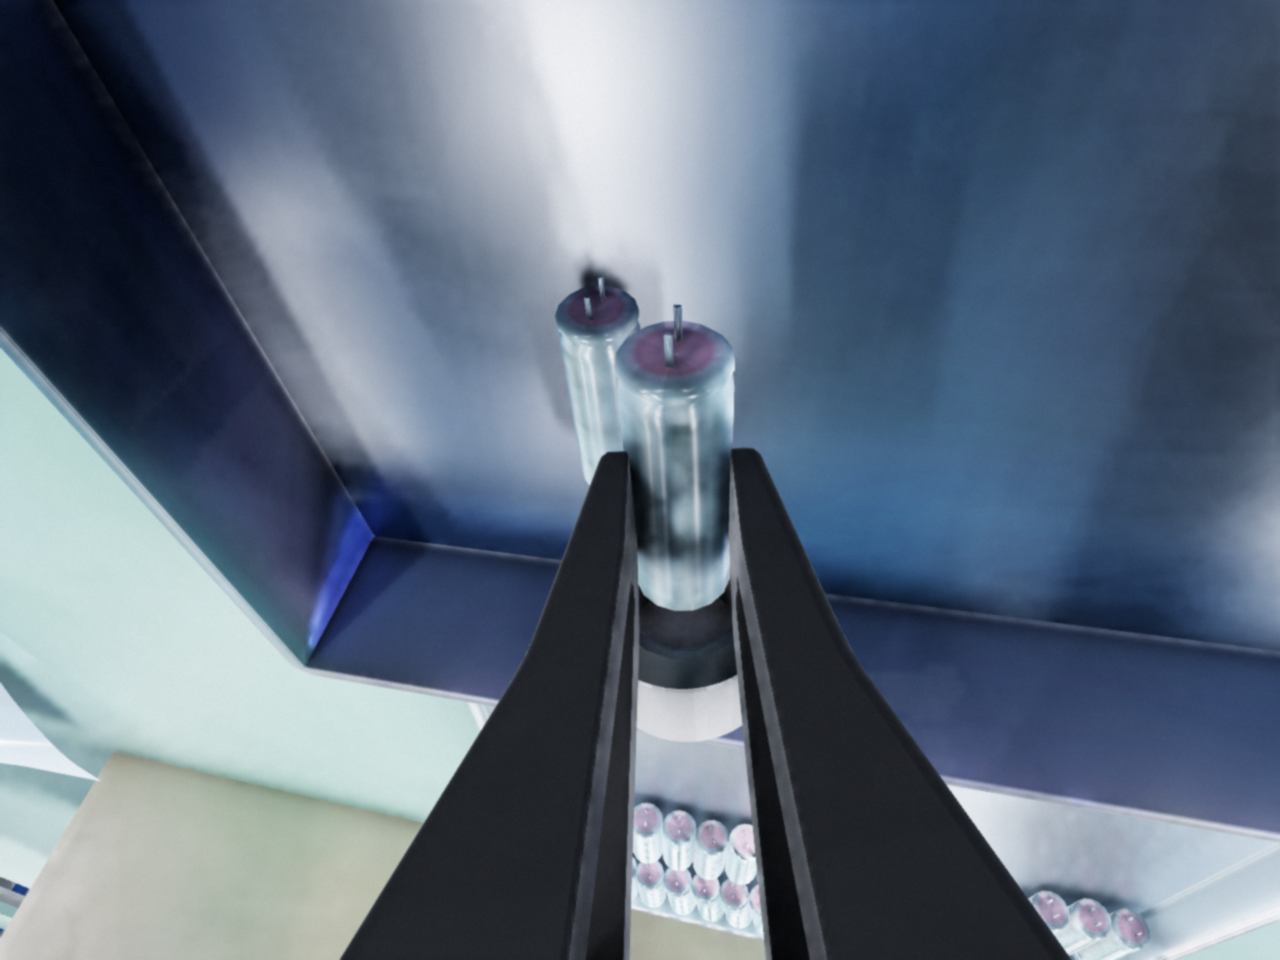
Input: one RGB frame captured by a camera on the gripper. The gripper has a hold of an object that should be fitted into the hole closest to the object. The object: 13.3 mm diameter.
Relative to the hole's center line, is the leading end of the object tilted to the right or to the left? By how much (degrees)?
left, 1°

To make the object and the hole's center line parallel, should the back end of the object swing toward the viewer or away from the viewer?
toward

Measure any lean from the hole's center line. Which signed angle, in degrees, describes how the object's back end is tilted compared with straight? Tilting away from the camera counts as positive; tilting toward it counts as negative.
+5°

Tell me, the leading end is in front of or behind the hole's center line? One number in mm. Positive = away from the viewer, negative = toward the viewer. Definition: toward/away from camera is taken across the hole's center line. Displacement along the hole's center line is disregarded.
2.1

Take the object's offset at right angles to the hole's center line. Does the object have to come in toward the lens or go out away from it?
in

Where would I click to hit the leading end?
(683, 576)

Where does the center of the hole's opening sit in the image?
(682, 598)

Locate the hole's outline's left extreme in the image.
(626, 602)

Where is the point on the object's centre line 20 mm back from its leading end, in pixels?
(679, 480)

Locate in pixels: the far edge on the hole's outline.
(679, 551)

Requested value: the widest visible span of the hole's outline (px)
114 px

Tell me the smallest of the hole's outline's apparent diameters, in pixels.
97 px

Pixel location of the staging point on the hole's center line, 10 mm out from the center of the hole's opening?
(680, 560)

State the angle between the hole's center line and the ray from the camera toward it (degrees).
32°

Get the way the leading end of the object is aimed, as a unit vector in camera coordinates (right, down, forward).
[0.06, 0.70, 0.71]

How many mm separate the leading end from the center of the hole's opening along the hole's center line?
2.6 mm

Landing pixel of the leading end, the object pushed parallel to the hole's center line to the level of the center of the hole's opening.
(683, 586)

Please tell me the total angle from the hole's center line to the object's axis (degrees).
5°
